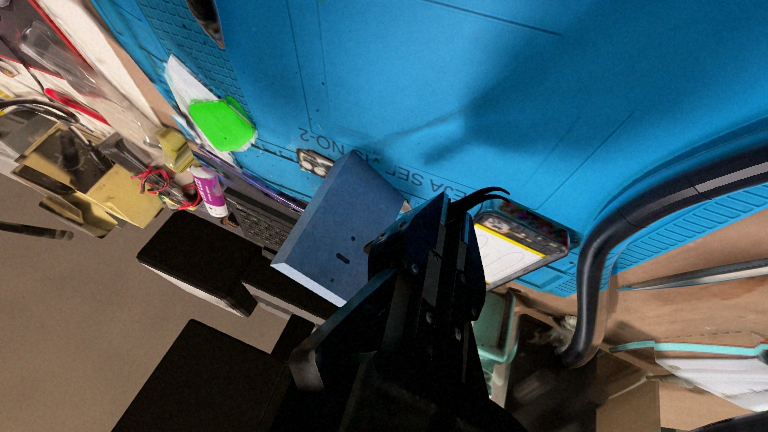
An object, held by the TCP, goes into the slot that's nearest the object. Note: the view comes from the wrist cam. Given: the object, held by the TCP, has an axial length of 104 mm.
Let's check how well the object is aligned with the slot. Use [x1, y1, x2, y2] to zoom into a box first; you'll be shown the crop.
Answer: [300, 210, 400, 310]
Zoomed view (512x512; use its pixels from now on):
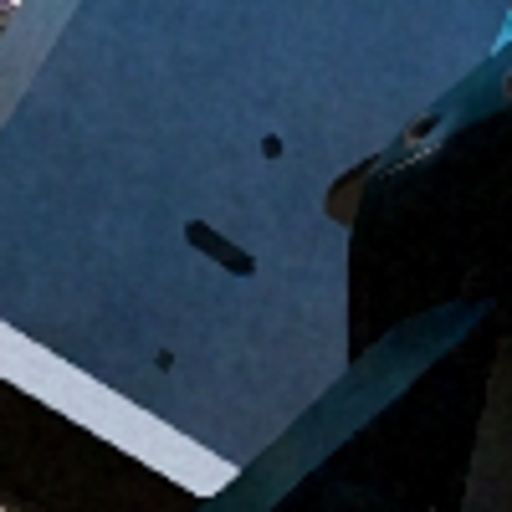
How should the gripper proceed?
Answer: Swing the object's tail end 11° down in the image and 4° towards the camera, pivoting on its leading end. Move the object 3 mm down in the image and 3 mm towards the camera. Then slide it straight in.
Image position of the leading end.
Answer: [337, 214]
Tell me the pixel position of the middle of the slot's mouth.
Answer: [220, 249]
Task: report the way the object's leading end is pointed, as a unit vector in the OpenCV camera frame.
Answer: [-0.64, 0.36, 0.68]
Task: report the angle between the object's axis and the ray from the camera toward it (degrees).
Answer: 41°
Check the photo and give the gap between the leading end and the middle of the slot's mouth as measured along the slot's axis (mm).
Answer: 27 mm
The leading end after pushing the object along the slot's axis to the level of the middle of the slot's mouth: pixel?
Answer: [233, 229]
